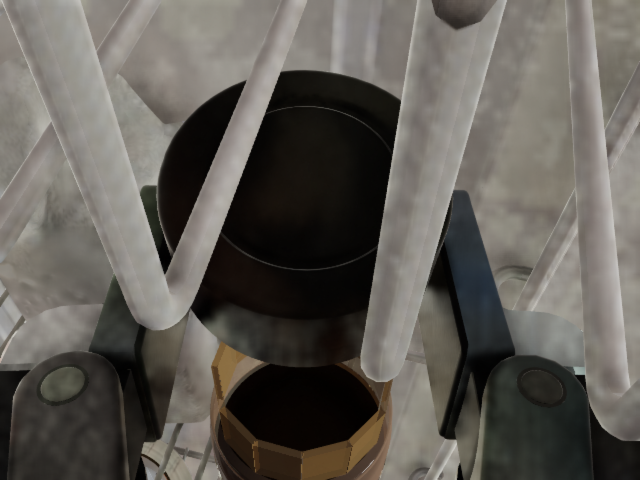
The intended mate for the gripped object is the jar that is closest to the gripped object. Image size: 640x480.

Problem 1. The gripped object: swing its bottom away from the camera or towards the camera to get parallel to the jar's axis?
Towards
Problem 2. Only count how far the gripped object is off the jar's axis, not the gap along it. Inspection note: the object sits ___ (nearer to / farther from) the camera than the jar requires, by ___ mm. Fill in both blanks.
Farther from, 5 mm
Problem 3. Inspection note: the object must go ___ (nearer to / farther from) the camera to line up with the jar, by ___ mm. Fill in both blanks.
Nearer to, 5 mm
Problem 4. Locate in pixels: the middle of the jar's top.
x=303, y=367
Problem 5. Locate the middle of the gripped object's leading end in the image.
x=304, y=243
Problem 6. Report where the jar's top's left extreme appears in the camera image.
x=211, y=365
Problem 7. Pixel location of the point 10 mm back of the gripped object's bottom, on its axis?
x=306, y=211
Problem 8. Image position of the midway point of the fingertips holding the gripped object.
x=304, y=221
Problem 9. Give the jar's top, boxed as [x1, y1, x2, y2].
[212, 292, 393, 456]
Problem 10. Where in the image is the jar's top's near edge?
x=300, y=458
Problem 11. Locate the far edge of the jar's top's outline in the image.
x=305, y=291
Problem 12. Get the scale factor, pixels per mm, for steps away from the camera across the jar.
4.3
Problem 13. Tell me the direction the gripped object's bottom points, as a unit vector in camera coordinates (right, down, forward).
[-0.04, 0.51, 0.86]
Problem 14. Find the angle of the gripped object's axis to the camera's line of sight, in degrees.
30.2
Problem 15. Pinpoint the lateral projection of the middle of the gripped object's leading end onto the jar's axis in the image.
x=306, y=265
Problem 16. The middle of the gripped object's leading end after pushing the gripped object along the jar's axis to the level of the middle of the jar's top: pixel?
x=301, y=348
